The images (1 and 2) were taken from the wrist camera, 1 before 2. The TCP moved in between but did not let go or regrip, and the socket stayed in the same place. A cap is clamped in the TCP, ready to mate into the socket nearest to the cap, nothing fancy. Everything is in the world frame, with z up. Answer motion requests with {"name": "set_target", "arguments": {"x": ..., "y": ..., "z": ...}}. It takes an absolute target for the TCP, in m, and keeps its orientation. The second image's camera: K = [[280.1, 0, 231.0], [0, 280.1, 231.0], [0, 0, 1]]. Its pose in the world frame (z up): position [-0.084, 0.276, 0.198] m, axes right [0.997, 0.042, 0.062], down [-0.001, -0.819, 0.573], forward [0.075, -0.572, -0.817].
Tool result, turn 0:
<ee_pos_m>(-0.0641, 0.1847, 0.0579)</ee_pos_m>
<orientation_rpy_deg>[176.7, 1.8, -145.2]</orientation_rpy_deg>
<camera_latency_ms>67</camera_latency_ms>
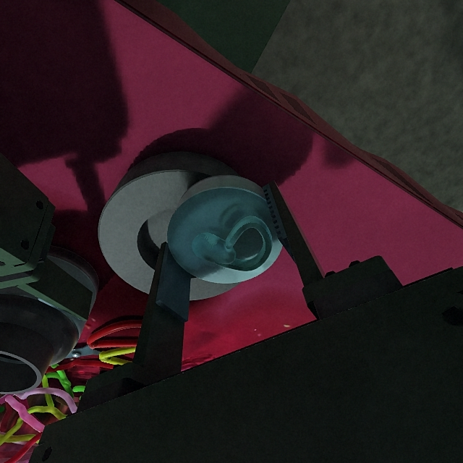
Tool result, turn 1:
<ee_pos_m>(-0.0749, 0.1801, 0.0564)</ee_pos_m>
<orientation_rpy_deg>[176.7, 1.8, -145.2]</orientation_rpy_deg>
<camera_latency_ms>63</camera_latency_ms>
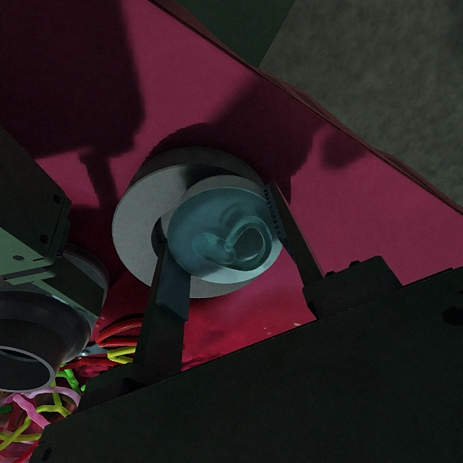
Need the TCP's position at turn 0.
(-0.0641, 0.1847, 0.0579)
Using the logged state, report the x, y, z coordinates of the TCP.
(-0.0749, 0.1801, 0.0564)
